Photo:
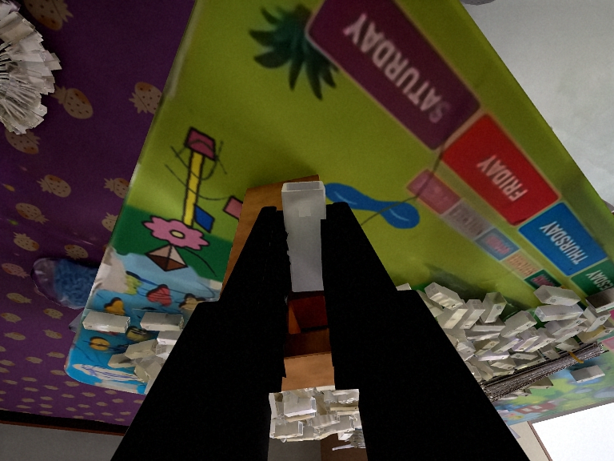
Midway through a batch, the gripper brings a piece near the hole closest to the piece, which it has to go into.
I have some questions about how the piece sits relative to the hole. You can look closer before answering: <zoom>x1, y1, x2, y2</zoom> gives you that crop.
<zoom>180, 120, 420, 360</zoom>
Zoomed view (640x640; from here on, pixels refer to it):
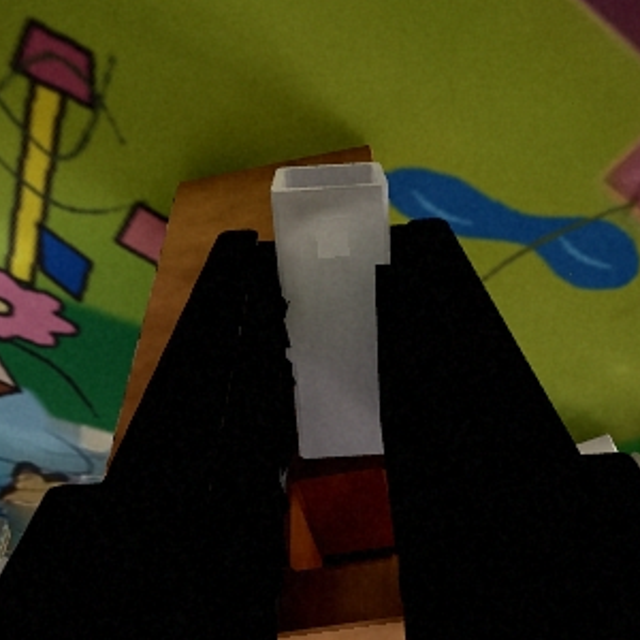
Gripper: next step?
Tilt the piece's back end 12° left and 16° closer to the camera, pivoting on its leading end. Shift the piece 3.0 mm left and 5.2 mm closer to the camera. Then push it straight in.
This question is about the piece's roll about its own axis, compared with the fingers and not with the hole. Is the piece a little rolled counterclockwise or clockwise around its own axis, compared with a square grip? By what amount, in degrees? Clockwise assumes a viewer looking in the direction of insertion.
0°
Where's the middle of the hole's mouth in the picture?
(340, 516)
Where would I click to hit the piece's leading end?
(344, 430)
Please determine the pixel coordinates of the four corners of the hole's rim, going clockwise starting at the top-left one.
(291, 481), (385, 466), (396, 556), (290, 571)
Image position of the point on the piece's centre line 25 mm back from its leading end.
(329, 187)
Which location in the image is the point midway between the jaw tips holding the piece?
(336, 300)
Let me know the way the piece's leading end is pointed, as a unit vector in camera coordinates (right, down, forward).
[0.06, 0.93, 0.37]
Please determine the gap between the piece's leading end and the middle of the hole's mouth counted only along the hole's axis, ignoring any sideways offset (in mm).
6.1 mm
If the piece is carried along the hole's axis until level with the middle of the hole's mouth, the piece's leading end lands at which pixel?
(355, 466)
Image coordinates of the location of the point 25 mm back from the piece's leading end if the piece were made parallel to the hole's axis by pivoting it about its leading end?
(284, 231)
